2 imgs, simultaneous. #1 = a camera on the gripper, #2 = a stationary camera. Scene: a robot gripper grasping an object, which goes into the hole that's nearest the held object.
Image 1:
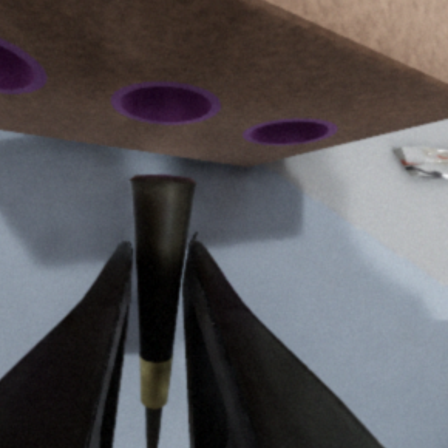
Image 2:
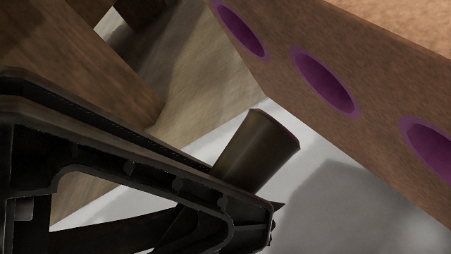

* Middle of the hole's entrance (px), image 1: [165, 106]
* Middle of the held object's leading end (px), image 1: [163, 174]
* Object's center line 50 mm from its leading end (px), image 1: [156, 341]
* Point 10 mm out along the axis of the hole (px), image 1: [164, 145]
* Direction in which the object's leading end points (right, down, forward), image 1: [0.05, -0.97, -0.25]
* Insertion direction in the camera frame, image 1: [0.04, -0.99, -0.11]
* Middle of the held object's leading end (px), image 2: [279, 123]
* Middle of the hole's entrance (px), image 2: [323, 83]
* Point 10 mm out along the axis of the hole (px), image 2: [299, 106]
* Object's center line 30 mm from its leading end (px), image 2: [213, 204]
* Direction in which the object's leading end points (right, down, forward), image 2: [0.63, -0.77, 0.04]
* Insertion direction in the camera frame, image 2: [0.72, -0.68, 0.09]
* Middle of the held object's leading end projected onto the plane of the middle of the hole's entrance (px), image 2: [322, 82]
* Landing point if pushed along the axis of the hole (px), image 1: [166, 105]
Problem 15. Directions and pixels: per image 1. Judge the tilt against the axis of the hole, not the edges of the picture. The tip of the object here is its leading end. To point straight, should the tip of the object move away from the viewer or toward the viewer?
away
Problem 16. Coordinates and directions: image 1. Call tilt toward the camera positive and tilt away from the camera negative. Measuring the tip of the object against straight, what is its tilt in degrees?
+8.1°
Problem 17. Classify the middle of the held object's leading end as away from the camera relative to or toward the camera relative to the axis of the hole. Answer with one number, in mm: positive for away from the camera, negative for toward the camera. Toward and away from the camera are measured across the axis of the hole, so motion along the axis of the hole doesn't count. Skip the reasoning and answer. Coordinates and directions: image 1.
-0.6
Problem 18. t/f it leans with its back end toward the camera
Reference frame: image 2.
false
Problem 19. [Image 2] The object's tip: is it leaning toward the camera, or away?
toward
